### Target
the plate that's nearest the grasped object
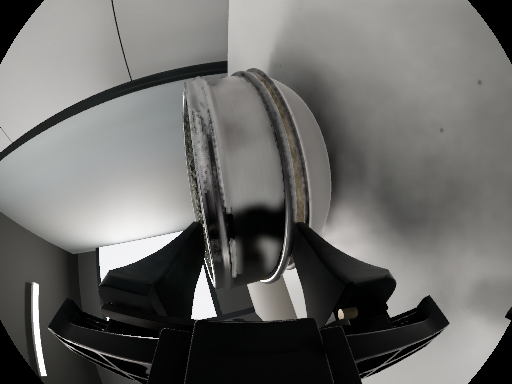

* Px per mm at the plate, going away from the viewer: 0.2
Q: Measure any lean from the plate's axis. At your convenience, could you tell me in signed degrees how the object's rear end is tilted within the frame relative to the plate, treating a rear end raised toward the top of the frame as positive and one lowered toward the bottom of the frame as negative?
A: +3.2°
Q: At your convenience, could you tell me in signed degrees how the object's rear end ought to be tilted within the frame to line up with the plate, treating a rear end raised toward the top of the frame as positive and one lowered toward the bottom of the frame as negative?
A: -3.2°
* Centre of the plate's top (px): [256, 171]
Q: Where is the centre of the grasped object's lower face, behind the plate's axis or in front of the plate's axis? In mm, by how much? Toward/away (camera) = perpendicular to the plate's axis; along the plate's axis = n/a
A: Unclear from this view: probably between 21.0 mm in front and 2.0 mm in front. I'd look again from closer, or from another side.
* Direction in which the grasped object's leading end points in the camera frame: [0.92, -0.16, 0.35]
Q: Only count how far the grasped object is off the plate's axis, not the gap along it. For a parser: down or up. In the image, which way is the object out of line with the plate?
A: down
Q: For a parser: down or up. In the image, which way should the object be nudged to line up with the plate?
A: up
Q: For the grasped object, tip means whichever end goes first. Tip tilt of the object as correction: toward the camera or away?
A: As correction, the tip should be tilted 7.6° toward the camera.
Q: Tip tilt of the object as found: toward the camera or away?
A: As found, the tip is tilted 7.6° away from the camera.
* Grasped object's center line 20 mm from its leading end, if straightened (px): [221, 183]
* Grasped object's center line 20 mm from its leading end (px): [221, 182]
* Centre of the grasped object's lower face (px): [240, 179]
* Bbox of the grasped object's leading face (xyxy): [218, 72, 298, 281]
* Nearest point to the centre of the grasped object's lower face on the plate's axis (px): [238, 175]
